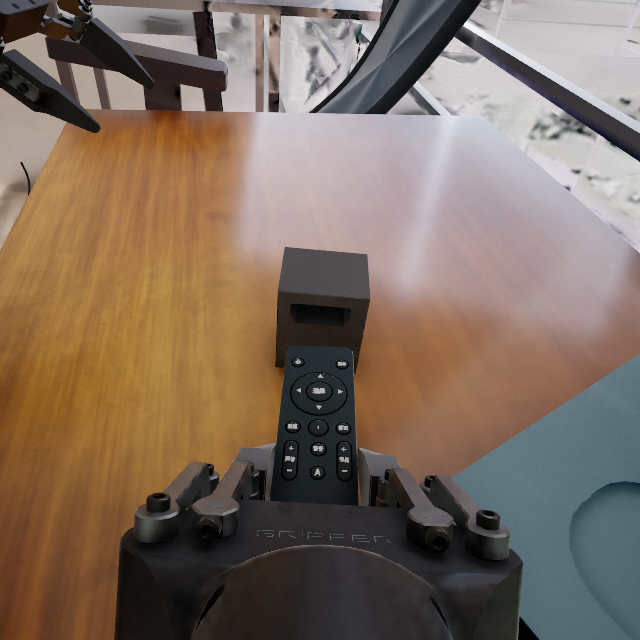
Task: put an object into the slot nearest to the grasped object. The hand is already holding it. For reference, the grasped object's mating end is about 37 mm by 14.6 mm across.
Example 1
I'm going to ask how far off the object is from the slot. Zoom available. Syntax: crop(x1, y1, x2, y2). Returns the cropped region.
crop(180, 210, 530, 560)
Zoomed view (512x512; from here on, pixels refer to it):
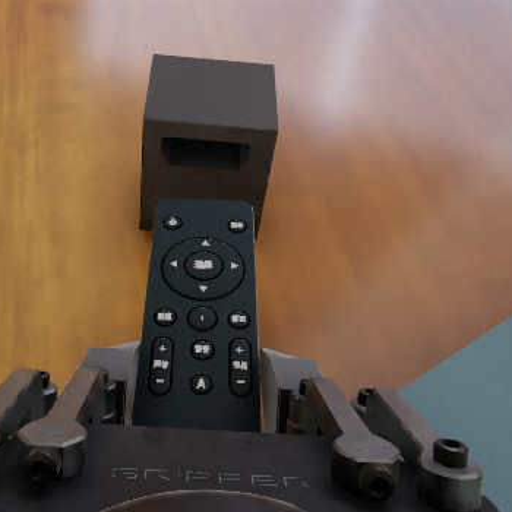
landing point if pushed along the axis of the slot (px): (207, 154)
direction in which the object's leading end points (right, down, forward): [0.03, -0.64, 0.77]
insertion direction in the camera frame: [0.03, -0.67, 0.74]
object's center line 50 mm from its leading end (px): (200, 315)
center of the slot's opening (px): (205, 154)
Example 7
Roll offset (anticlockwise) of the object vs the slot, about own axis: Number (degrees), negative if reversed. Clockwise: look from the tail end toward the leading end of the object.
3
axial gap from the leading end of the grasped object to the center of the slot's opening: 34.2 mm
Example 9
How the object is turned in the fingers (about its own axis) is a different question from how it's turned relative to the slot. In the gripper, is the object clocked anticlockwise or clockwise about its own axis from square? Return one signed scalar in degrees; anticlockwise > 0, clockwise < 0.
2
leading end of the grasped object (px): (204, 212)
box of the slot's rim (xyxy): [160, 137, 252, 170]
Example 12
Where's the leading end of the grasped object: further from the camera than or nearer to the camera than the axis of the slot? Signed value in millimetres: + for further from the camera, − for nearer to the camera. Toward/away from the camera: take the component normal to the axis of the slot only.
0.2
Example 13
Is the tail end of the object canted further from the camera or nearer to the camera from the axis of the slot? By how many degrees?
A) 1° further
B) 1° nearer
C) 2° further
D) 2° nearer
D
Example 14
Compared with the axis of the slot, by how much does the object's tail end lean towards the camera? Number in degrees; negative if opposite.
2
